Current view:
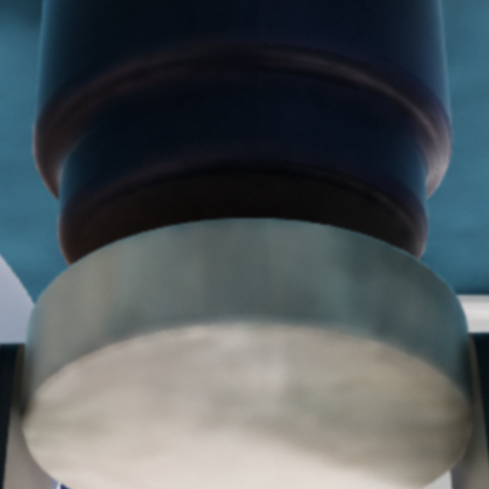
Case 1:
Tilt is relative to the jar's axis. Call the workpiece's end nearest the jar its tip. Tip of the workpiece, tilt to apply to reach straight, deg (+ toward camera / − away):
6.6°

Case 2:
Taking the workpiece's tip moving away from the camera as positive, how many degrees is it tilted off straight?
6.6°

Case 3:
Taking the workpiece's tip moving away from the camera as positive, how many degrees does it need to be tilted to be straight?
-6.6°
